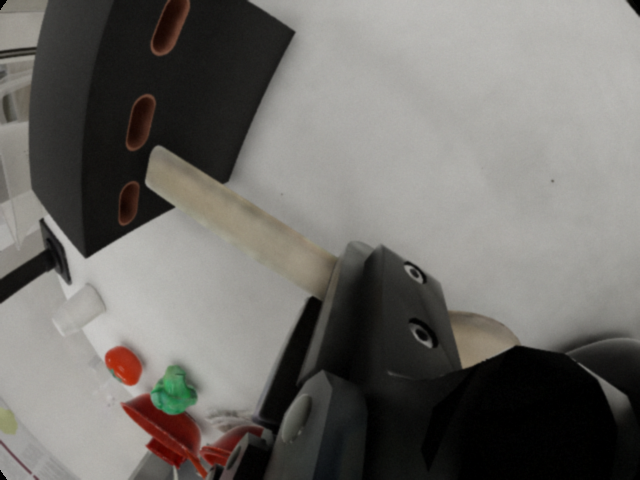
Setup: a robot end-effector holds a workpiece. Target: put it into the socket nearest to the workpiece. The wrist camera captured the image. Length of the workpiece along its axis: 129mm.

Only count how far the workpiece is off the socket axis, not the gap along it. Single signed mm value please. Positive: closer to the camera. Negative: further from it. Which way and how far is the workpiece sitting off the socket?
-5.3

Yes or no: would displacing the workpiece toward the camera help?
Yes

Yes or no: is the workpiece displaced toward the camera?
No

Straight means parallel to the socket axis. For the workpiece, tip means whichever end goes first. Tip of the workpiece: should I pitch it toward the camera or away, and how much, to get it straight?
Away, 3.2°

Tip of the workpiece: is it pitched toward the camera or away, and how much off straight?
Toward, 3.2°

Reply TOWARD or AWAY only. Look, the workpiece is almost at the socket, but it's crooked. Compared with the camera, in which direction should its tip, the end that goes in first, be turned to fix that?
AWAY

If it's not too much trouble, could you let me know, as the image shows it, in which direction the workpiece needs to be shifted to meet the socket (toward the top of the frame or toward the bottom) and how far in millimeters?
Toward the top of the frame, 7.8 mm

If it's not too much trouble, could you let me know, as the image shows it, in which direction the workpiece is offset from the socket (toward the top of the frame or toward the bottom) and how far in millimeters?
Toward the bottom of the frame, 7.8 mm
